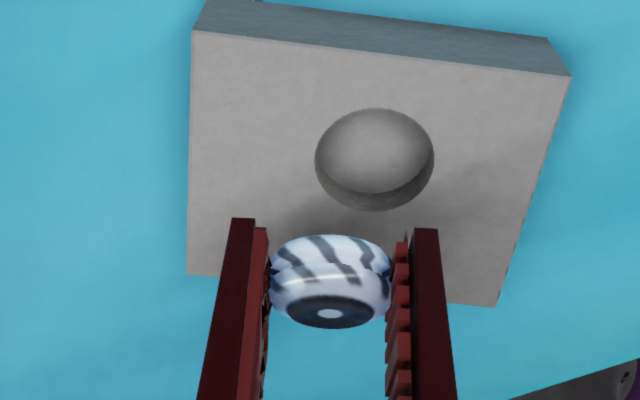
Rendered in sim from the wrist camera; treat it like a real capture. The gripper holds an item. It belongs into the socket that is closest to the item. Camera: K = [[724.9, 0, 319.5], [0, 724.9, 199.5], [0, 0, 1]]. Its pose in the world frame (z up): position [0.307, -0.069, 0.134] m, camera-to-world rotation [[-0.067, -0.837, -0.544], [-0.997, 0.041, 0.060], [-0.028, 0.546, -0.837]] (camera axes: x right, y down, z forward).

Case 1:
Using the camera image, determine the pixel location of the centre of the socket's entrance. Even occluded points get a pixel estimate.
x=374, y=162
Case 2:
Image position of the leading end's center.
x=332, y=252
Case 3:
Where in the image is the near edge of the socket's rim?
x=374, y=107
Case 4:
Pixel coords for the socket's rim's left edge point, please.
x=314, y=163
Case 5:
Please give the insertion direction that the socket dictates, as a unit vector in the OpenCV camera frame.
[0.03, -0.55, 0.84]
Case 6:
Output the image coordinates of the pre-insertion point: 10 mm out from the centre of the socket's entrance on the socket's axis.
x=376, y=189
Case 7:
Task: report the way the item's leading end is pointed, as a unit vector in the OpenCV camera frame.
[0.04, -0.86, 0.50]
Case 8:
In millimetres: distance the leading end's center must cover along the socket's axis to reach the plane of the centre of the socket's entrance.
18.9 mm
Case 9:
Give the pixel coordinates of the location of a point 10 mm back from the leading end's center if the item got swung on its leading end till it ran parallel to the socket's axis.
x=331, y=287
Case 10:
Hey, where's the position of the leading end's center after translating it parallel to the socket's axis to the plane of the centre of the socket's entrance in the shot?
x=333, y=196
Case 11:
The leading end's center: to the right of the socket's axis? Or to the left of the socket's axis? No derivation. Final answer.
Left
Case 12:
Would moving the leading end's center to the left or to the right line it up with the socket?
Right
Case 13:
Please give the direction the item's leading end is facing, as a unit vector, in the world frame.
[0.45, -0.05, -0.89]
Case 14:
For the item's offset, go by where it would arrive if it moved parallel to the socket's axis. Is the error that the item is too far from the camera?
Yes
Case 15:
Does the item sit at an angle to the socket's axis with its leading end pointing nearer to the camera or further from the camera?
Nearer
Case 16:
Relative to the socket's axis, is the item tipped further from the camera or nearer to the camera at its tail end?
Further
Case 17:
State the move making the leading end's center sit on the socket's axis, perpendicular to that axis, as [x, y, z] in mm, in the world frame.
[7.8, -8.5, 0.0]
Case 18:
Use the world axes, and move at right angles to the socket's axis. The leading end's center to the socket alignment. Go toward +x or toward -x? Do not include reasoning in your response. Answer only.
+x
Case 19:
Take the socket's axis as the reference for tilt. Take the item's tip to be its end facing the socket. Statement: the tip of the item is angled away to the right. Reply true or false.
true
